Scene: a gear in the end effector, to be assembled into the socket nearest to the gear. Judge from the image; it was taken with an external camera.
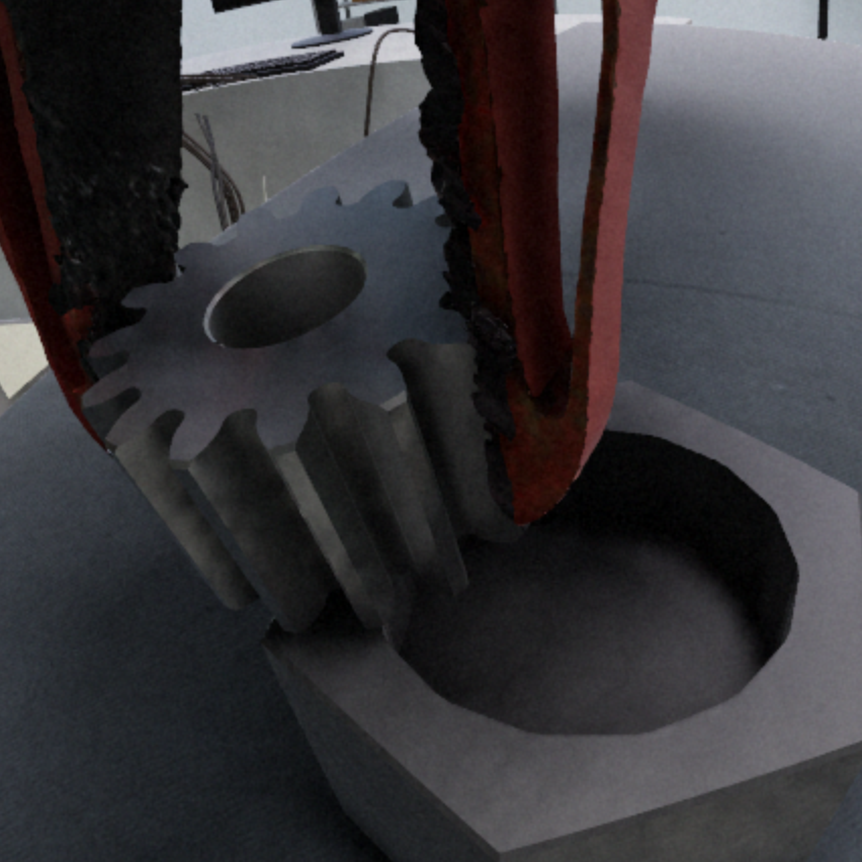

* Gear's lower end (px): (361, 473)
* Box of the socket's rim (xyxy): [375, 427, 795, 735]
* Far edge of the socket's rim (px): (549, 430)
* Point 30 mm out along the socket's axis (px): (578, 287)
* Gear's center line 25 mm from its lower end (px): (285, 295)
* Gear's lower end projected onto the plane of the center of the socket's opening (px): (368, 500)

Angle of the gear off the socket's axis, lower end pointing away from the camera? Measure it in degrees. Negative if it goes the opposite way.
8
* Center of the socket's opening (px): (585, 554)

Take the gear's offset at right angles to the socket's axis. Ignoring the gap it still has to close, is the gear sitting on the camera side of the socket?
No

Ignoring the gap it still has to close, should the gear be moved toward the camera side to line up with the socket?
Yes
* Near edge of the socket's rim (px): (633, 735)
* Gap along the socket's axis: 4.0 mm

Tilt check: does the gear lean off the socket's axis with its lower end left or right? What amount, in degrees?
Right, 5°

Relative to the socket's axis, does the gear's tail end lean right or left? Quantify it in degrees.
Left, 5°
